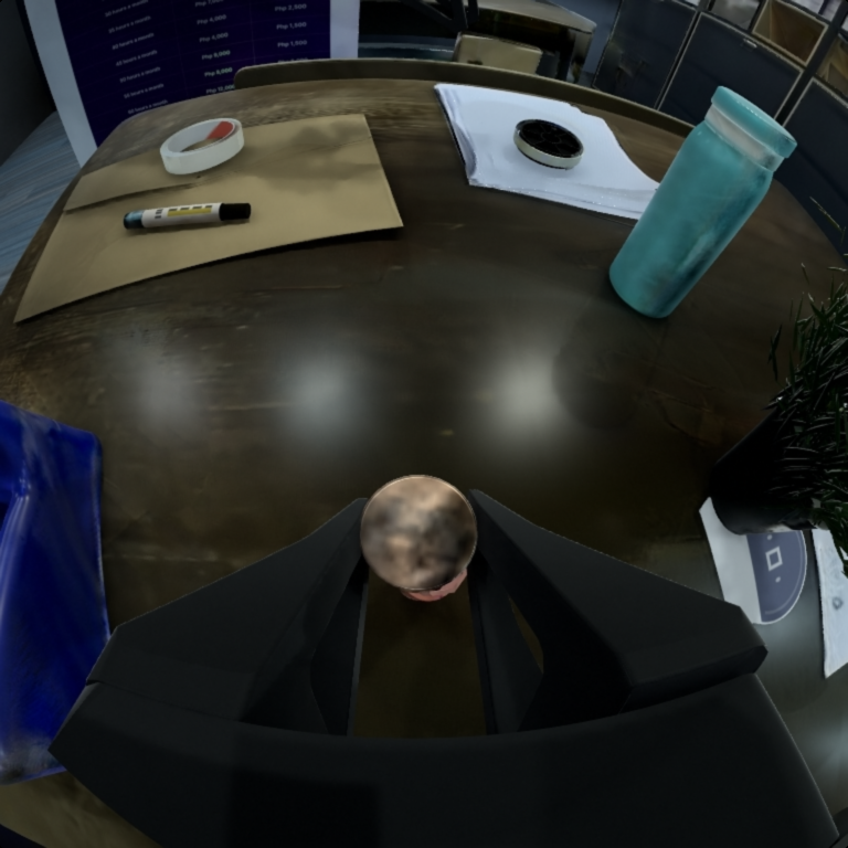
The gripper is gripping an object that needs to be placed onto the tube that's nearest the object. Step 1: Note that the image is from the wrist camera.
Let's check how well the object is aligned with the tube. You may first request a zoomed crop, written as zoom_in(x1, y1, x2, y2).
zoom_in(310, 440, 520, 650)
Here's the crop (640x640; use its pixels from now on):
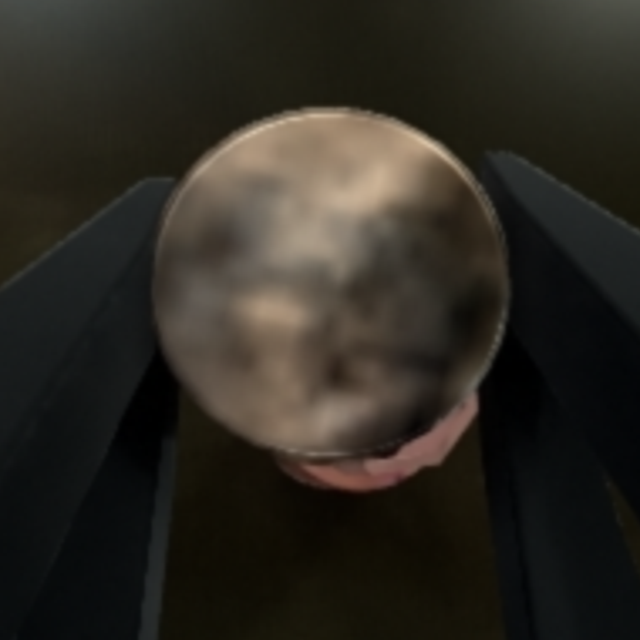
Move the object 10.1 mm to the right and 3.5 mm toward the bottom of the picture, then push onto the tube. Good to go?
Not yet. Tilt the object's tail end 5° to the right, pivoting on its leading end. Then make that move, and guide it straight on.
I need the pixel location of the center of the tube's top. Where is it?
(393, 389)
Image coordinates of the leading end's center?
(327, 336)
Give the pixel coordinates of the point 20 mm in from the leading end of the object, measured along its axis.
(328, 308)
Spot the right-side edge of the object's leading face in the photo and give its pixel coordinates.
(460, 335)
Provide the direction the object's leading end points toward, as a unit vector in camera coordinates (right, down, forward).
[-0.02, 0.41, 0.91]
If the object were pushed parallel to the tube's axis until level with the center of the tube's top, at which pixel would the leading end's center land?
(307, 359)
